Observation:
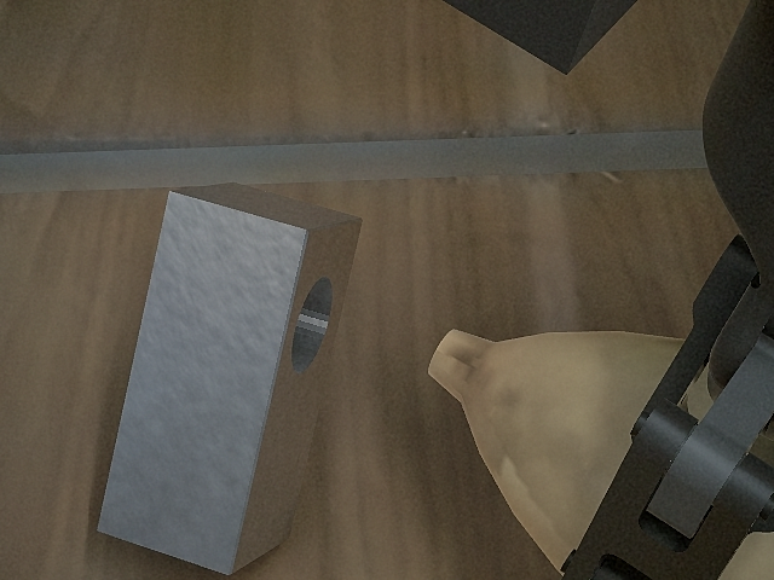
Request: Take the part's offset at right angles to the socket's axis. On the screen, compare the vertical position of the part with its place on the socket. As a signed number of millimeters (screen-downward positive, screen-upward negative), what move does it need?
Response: +3 mm

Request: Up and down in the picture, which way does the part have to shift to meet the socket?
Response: Down

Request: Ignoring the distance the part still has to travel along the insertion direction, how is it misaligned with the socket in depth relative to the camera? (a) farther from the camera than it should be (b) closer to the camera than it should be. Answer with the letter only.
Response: a

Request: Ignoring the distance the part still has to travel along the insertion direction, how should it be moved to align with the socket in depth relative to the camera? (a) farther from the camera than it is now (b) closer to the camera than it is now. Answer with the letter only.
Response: b

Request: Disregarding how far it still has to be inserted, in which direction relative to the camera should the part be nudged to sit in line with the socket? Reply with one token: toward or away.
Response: toward

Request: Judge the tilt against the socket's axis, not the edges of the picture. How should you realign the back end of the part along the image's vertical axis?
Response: Tilt it up
